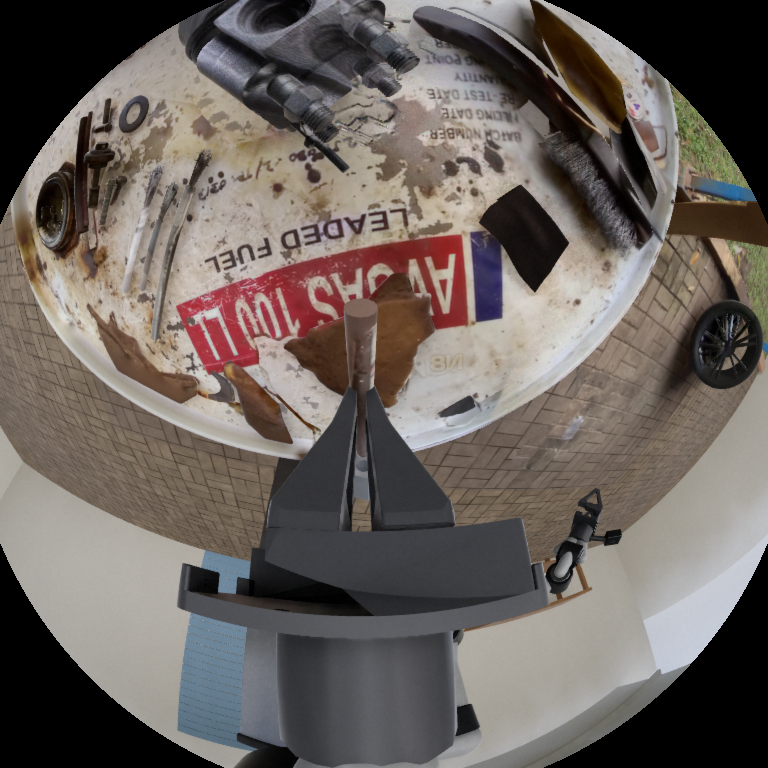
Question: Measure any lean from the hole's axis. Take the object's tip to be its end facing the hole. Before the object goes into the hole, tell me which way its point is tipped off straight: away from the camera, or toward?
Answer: Away
